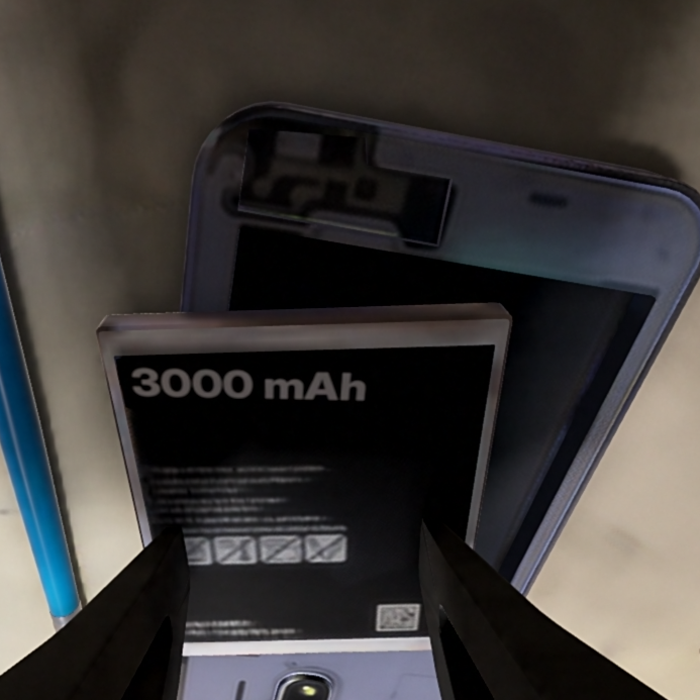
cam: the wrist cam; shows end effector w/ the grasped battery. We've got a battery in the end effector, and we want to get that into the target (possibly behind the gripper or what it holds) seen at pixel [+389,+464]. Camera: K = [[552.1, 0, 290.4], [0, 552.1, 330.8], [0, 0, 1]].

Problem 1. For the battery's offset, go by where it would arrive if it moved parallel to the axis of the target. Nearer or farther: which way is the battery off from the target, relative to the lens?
Farther
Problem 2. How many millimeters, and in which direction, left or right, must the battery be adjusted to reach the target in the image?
15.9 mm, right
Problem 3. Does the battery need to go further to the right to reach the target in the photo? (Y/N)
Y
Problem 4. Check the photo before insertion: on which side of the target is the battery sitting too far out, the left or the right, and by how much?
The left, 15.9 mm
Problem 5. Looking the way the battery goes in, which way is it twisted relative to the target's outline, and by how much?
Counterclockwise, 11.8°
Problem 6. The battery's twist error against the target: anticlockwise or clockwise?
The twist error is anticlockwise.
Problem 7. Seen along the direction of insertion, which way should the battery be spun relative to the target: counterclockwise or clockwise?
It should be spun clockwise.
